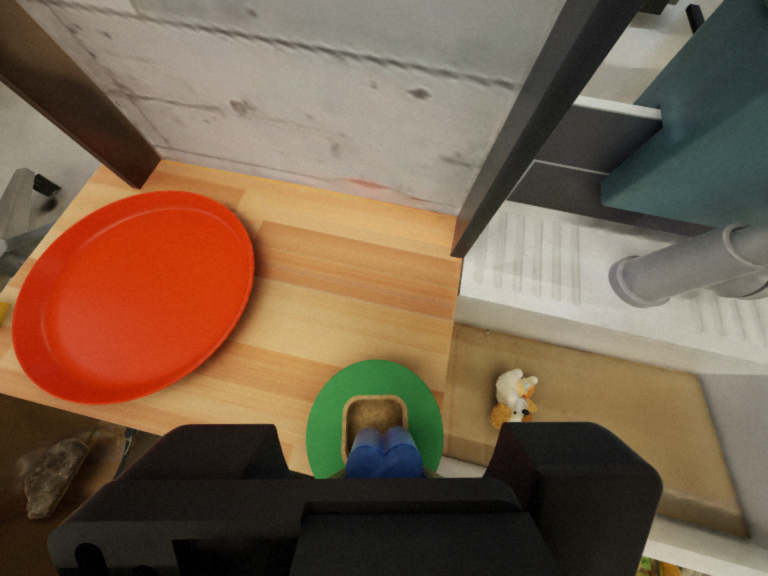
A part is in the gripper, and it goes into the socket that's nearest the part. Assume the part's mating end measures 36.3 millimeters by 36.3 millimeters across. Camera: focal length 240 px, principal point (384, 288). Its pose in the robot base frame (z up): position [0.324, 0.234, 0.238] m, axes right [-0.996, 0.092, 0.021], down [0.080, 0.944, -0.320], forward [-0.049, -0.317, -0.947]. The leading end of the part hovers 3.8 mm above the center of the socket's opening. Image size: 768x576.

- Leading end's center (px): (383, 460)
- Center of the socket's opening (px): (375, 430)
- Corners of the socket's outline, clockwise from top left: (346, 399), (403, 398), (405, 464), (344, 466)
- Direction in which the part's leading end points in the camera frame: [-0.01, 0.33, 0.94]
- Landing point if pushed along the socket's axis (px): (383, 458)
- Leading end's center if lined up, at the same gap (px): (375, 432)
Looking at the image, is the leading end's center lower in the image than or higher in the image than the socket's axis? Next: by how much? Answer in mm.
Lower, 14.9 mm
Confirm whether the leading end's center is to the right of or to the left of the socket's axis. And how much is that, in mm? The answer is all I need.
Right, 5.5 mm
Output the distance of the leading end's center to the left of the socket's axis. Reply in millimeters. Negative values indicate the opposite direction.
-5.5
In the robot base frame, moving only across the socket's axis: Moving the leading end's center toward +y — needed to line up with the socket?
No
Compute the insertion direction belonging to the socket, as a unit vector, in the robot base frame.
[0.00, 0.00, -1.00]
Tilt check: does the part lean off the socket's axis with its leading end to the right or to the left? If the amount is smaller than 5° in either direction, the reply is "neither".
neither
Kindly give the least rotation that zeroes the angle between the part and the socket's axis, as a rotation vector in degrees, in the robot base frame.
[-1, 0, 0]
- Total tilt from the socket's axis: 1°
